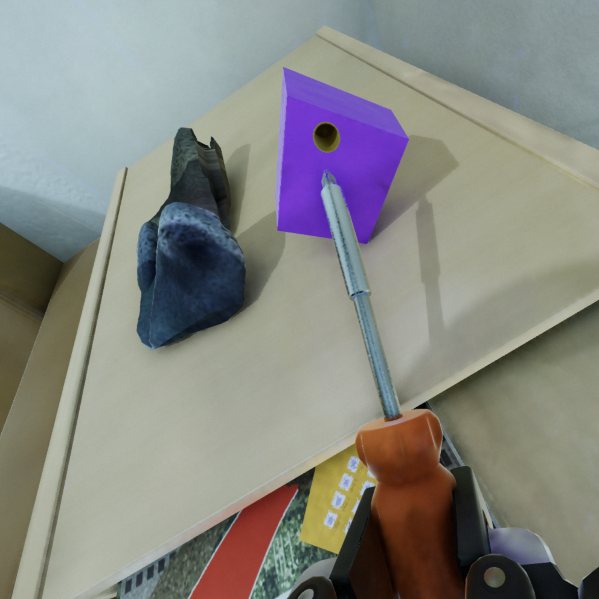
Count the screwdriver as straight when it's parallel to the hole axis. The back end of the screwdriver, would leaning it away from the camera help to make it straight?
No
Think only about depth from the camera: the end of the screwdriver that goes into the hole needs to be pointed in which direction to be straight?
Away from the camera
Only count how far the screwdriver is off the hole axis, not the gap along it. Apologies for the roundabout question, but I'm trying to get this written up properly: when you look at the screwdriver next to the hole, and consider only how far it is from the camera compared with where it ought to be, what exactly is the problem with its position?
It's too far from the camera
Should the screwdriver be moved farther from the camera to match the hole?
No
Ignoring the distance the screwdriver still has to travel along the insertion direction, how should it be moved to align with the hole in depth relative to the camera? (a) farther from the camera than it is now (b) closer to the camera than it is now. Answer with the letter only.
b
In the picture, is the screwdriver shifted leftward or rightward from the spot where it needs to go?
It's shifted leftward.
